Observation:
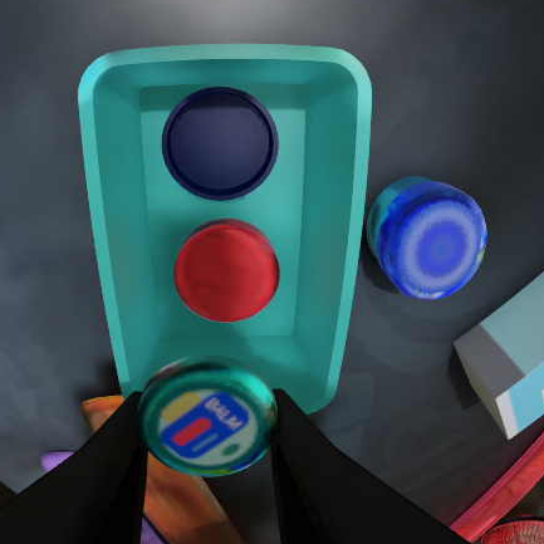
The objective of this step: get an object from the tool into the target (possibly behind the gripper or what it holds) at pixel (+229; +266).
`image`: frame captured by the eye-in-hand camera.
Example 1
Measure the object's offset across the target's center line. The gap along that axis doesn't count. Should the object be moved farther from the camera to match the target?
No

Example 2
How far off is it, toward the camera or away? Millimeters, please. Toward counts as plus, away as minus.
-34.5 mm

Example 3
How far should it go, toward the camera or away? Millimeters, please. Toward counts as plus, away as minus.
+34.5 mm

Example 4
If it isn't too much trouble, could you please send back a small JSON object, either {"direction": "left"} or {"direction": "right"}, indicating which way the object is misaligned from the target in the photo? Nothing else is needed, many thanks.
{"direction": "left"}

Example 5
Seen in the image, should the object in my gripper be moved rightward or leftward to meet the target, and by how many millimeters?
Rightward, 6.5 mm

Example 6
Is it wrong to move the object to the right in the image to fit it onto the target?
No

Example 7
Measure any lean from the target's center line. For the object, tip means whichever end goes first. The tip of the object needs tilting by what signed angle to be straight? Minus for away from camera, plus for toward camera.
+8.6°

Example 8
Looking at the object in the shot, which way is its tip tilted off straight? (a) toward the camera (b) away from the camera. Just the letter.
b
